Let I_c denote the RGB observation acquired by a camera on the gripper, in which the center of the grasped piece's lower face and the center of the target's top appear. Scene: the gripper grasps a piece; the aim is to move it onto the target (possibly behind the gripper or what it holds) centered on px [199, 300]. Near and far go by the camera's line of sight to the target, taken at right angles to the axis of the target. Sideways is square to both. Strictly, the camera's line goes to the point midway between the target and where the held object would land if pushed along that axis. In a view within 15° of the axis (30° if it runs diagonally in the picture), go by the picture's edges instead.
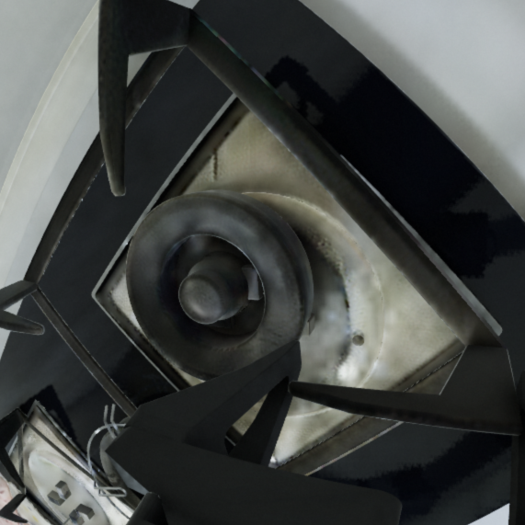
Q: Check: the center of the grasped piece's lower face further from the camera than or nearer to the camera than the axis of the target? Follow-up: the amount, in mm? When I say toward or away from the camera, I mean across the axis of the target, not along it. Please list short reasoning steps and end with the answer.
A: Leading end at (198, 312), target at (199, 300)
Gap along the axis ≈ 26.3 mm
Pushed straight on, it lands at (220, 296)
Its miss has a component of 19.8 px nearer to the camera
Scale that way ≈ 1.37 px/mm
Offset = 19.8 / 1.37 = 14.5 mm
Answer: Nearer, 14.5 mm
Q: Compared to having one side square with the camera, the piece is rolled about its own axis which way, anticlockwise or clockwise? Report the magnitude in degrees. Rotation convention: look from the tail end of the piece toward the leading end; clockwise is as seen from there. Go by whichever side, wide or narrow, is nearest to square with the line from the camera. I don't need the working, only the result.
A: Anticlockwise, 8 degrees
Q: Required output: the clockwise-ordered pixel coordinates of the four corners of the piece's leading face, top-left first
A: (188, 5), (511, 351), (228, 513), (22, 282)
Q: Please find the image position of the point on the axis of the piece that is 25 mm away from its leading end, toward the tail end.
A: (172, 331)
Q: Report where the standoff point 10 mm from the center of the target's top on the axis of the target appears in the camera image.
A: (191, 306)
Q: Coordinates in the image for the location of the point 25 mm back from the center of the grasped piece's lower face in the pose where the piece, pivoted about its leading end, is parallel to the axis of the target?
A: (174, 331)
